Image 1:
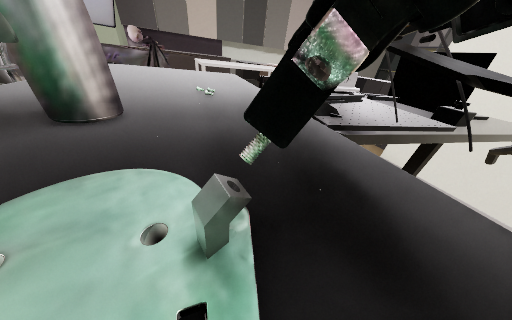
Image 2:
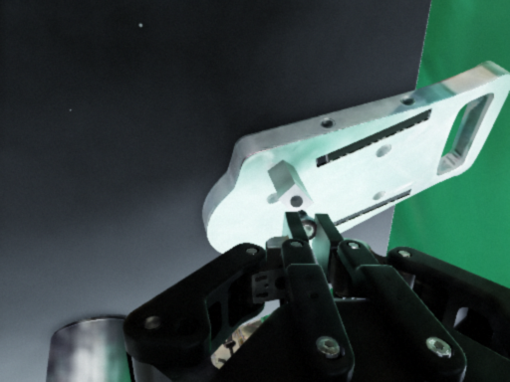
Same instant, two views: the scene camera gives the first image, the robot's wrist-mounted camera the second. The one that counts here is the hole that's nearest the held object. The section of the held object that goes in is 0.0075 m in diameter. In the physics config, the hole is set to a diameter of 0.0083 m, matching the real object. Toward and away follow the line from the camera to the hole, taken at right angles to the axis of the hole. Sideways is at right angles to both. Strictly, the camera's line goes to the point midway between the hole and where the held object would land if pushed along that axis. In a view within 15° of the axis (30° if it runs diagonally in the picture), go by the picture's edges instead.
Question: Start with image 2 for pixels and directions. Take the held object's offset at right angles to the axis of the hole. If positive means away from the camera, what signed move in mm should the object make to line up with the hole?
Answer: -5 mm

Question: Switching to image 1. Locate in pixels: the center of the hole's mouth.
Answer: (233, 186)

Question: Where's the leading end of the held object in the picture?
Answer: (245, 159)

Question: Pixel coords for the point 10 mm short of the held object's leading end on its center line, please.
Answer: (259, 143)

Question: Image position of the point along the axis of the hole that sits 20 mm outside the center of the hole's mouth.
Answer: (259, 156)

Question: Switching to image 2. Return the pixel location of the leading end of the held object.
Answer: (301, 215)

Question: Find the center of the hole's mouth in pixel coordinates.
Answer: (296, 201)

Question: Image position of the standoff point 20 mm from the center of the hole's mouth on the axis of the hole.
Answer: (300, 211)

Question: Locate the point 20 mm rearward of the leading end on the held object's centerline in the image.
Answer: (306, 228)

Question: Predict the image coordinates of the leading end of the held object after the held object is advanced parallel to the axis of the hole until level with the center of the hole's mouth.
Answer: (298, 208)

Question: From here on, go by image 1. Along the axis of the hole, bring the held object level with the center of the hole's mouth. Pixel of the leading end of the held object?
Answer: (226, 182)
